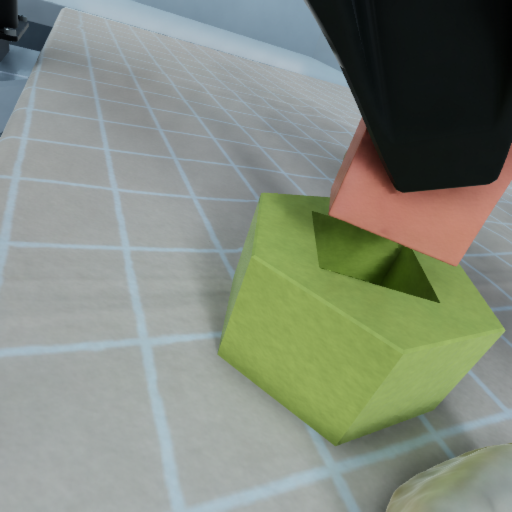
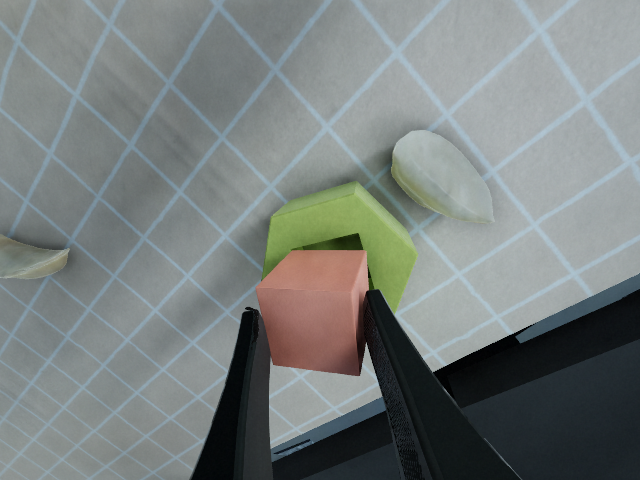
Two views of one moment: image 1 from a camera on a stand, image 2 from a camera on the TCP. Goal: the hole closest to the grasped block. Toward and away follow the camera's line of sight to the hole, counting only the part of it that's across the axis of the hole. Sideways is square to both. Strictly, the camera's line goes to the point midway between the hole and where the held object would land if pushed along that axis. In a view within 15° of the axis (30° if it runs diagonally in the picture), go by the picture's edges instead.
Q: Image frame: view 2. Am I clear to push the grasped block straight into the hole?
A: Not yet. Swing the grasped block's back end 8° to the right, pivoting on its leading end. Twist it 11° anticlockwise, as seen from its back end. Then slide it straight in.
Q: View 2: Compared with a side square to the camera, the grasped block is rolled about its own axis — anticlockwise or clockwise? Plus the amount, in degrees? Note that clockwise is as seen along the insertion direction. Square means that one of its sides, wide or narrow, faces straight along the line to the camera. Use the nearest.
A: 29° anticlockwise
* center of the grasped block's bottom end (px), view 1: (384, 223)
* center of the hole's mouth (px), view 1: (369, 251)
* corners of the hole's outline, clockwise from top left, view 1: (311, 210), (407, 239), (441, 303), (318, 267)
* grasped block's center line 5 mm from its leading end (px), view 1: (392, 207)
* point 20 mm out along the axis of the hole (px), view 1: (400, 194)
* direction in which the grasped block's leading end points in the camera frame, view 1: [-0.32, 0.86, 0.40]
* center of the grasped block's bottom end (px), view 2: (331, 284)
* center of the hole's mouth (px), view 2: (333, 273)
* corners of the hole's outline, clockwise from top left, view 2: (289, 249), (358, 232), (376, 296), (311, 309)
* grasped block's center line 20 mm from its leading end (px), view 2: (319, 308)
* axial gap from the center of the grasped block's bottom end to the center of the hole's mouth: 10.5 mm
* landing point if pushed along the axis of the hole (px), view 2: (333, 273)
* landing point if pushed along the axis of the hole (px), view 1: (368, 251)
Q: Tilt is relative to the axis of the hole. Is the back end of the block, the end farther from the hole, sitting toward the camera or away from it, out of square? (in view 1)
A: Away from it
